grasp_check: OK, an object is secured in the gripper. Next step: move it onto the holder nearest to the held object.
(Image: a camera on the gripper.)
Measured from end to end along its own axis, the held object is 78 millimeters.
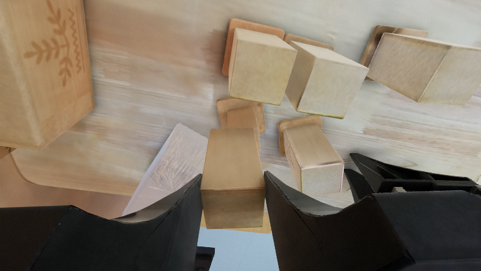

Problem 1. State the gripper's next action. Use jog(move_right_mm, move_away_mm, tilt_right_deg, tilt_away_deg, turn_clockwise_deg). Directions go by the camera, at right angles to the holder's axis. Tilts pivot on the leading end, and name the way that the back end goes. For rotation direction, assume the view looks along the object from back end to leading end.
jog(12.5, -1.5, 0, 1, -8)
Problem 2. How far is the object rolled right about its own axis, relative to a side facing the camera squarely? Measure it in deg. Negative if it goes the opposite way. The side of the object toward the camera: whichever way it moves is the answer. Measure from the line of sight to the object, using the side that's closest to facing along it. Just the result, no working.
-1
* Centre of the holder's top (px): (244, 142)
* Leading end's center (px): (232, 146)
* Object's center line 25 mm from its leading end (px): (233, 161)
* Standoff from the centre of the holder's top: 3.2 mm
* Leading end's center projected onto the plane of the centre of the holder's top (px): (232, 144)
